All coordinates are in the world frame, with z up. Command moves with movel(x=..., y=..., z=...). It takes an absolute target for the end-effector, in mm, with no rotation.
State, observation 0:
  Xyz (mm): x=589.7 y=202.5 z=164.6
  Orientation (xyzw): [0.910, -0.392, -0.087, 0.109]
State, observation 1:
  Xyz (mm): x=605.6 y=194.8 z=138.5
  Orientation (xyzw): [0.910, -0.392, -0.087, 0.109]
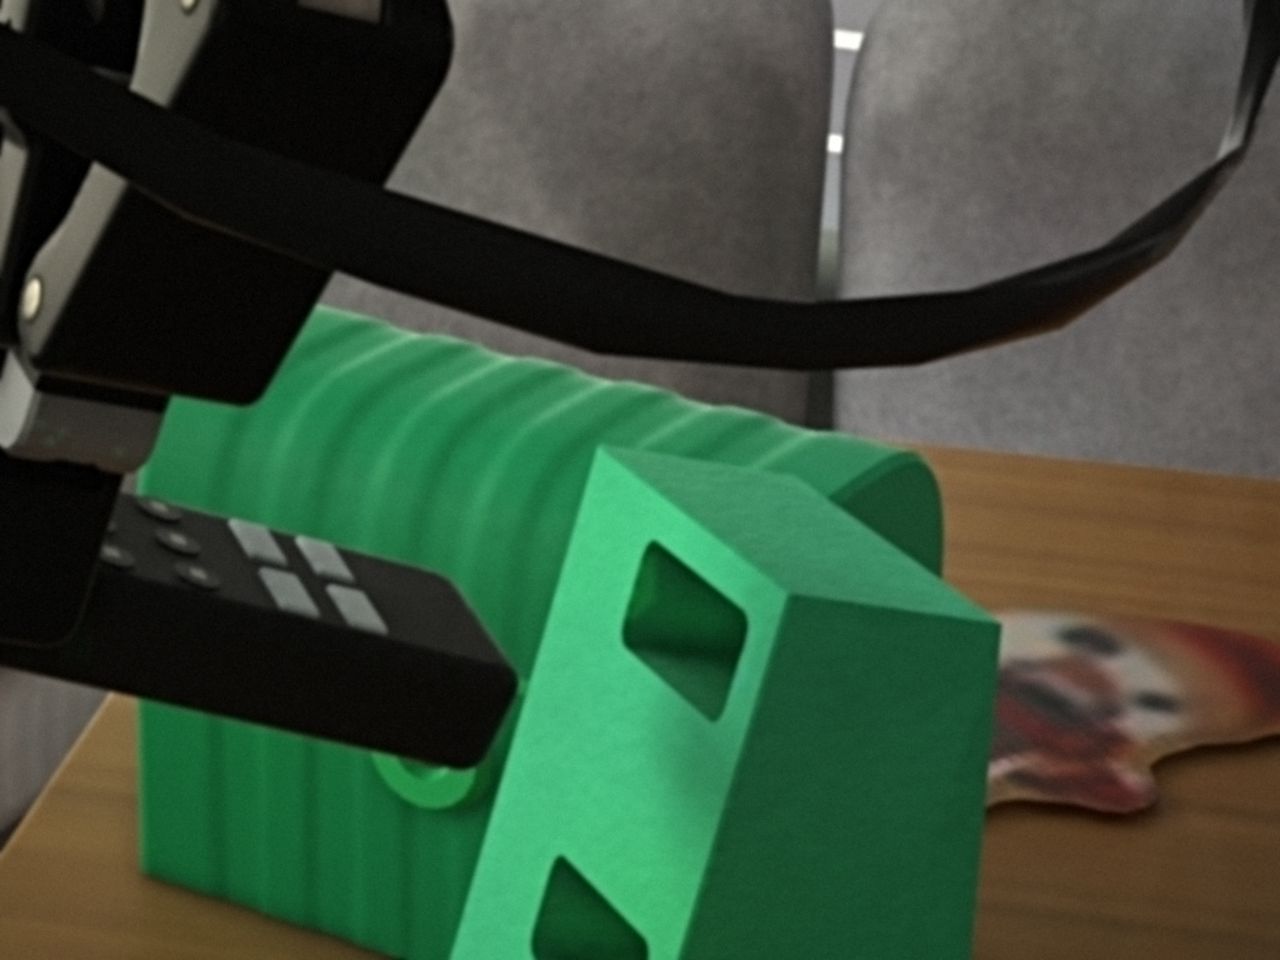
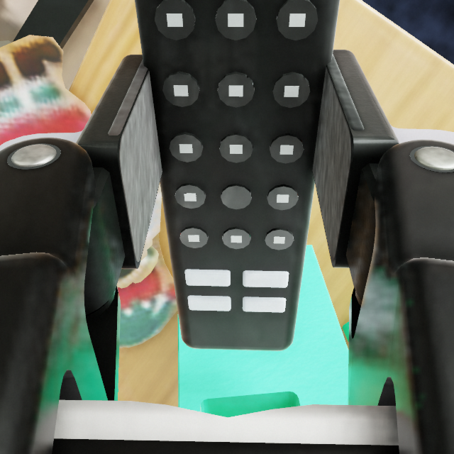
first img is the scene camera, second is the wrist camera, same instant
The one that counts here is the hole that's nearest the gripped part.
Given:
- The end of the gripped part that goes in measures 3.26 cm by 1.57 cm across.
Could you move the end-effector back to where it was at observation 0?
movel(x=589.7, y=202.5, z=164.6)
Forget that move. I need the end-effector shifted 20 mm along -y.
movel(x=605.6, y=174.8, z=138.5)
